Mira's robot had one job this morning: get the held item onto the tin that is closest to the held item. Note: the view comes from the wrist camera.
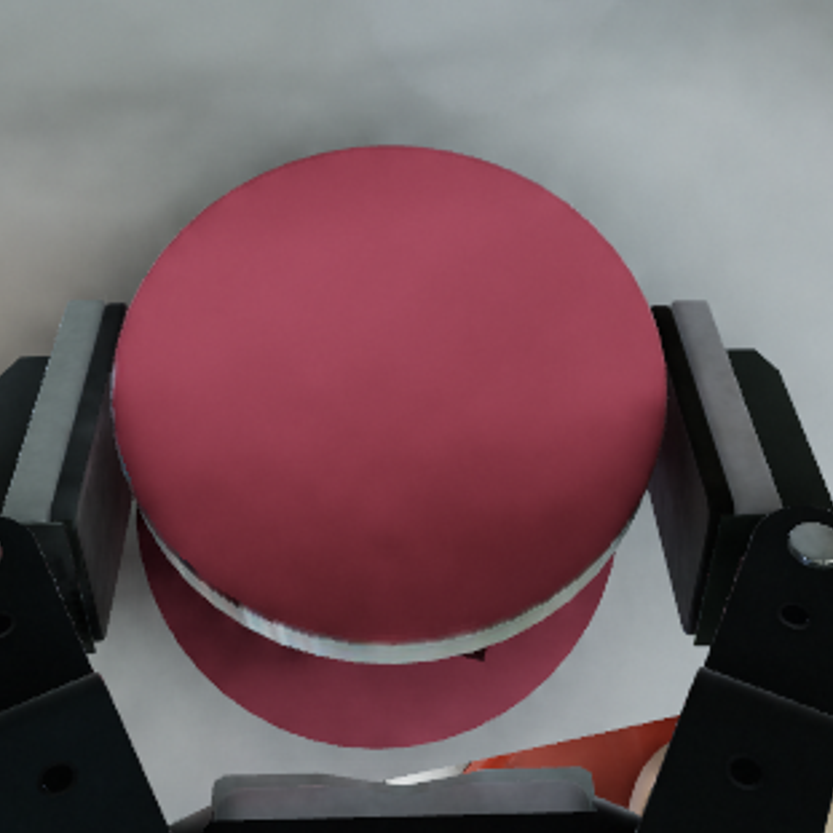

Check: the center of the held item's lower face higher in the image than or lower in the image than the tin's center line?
Higher
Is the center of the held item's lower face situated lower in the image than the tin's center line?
No
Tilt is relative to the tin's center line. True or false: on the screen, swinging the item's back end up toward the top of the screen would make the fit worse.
True
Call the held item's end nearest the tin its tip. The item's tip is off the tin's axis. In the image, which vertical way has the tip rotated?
Down
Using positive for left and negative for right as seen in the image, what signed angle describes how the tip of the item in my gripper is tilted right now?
-6°
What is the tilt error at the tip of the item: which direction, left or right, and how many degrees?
Right, 6°
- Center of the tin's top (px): (383, 496)
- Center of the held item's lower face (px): (390, 394)
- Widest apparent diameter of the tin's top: 495 px
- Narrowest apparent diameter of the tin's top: 483 px
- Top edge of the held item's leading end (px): (391, 176)
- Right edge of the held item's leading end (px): (655, 385)
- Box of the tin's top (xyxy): [135, 257, 620, 749]
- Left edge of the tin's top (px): (133, 497)
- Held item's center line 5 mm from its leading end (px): (389, 376)
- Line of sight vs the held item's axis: 26 degrees
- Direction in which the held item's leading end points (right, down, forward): [0.00, 0.48, 0.88]
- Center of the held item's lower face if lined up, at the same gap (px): (396, 497)
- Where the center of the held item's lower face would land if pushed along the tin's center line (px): (378, 403)
